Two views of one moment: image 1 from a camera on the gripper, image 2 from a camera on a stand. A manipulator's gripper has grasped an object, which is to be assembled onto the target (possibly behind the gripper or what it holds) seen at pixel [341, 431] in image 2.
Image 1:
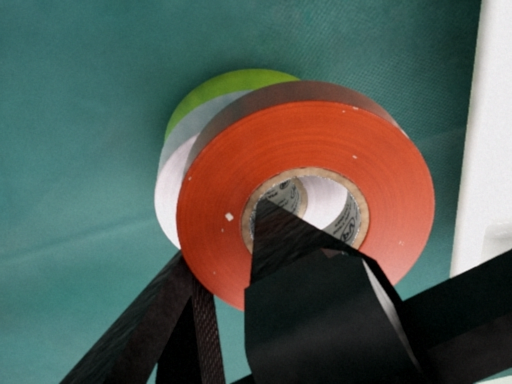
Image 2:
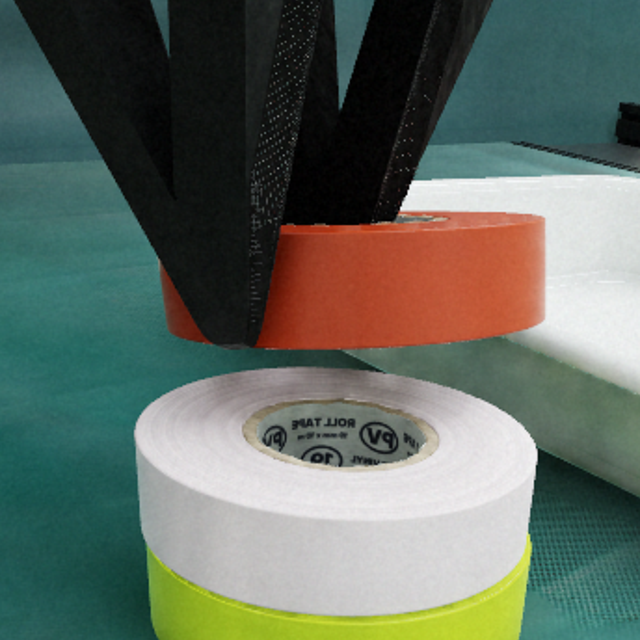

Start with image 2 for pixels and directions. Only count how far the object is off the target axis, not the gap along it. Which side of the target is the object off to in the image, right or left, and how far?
Right, 2.8 mm

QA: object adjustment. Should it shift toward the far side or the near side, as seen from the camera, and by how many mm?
Near side, 21.4 mm

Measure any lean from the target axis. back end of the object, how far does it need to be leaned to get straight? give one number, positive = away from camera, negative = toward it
-8.6°

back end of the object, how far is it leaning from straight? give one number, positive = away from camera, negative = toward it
+8.6°

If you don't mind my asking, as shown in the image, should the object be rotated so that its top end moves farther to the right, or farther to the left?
Its top end should move 6.4° farther to the right.
